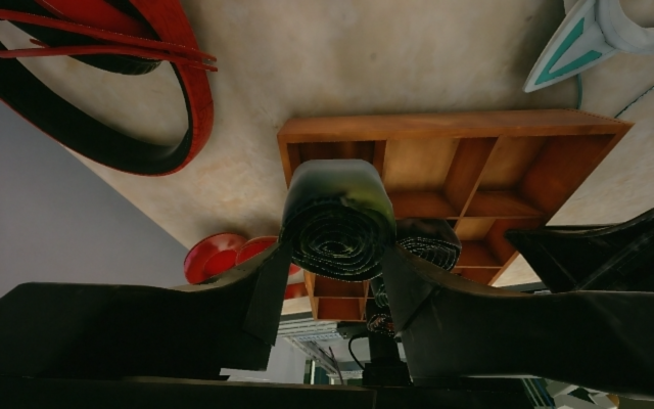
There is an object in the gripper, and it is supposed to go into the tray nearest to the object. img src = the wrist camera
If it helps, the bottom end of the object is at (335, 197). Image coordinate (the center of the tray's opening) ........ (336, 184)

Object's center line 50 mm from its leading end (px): (334, 236)
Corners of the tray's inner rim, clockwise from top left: (286, 142), (387, 139), (375, 217), (299, 217)
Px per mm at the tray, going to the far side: 0.9
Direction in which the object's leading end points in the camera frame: [0.04, -0.61, 0.79]
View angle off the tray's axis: 32 deg
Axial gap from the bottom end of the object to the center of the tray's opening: 4.4 mm
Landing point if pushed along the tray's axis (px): (335, 194)
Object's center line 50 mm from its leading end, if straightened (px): (335, 236)

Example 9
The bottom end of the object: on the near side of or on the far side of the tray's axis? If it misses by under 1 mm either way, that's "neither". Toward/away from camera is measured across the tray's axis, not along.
Far side

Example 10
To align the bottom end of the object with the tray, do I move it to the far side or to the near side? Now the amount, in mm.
Near side, 11.3 mm
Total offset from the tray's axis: 11.3 mm
